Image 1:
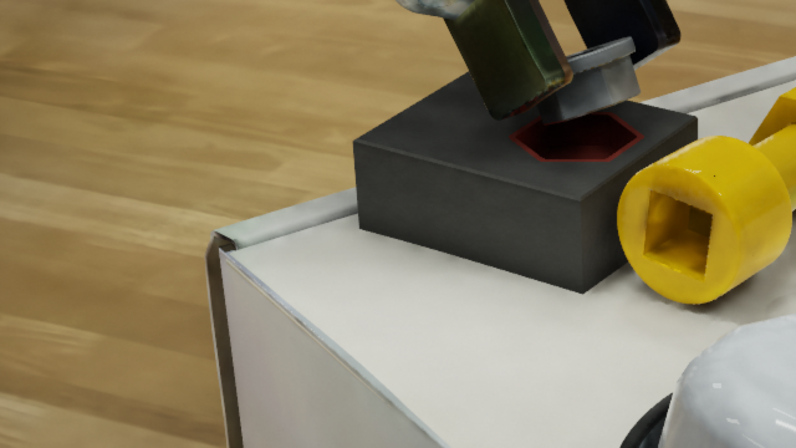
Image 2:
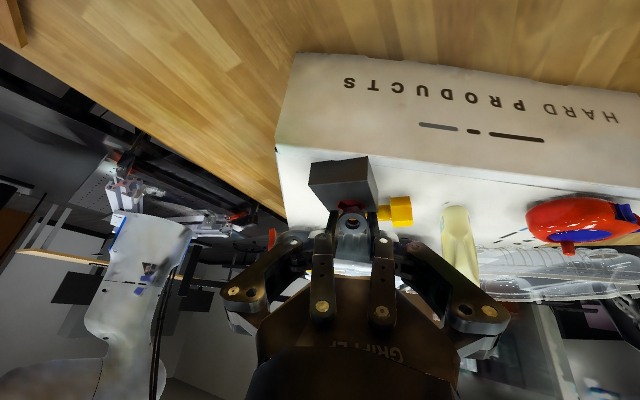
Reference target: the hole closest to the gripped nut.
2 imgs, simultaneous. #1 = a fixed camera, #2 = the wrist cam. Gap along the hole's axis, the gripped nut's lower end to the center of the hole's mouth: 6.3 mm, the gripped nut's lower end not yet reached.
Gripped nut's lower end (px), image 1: (592, 110)
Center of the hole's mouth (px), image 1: (576, 136)
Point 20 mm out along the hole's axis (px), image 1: (573, 47)
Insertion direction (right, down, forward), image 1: [0.06, 0.89, 0.45]
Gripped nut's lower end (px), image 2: (352, 214)
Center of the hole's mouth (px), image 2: (350, 206)
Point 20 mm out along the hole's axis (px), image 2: (349, 228)
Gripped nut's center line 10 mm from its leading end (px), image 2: (352, 222)
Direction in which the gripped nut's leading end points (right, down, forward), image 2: [0.13, -0.60, 0.79]
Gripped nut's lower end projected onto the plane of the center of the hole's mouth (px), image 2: (353, 208)
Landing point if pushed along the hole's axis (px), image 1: (593, 138)
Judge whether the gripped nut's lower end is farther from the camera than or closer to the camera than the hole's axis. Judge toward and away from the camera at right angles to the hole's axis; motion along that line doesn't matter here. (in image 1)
Closer
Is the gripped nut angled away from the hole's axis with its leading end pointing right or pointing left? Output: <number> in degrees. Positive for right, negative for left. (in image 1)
16.7
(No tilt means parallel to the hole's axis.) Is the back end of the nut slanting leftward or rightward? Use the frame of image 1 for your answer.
It slants leftward.
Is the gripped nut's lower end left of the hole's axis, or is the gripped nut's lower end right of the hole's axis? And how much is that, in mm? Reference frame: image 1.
Right, 3.5 mm
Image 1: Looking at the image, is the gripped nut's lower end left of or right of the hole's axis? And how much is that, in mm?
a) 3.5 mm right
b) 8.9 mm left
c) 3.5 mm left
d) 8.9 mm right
a
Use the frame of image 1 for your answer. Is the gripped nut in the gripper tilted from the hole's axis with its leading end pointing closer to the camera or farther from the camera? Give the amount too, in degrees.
Closer, 21.1°
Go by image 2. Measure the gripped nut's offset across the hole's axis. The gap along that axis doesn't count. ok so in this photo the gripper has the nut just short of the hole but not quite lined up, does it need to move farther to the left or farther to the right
farther to the left
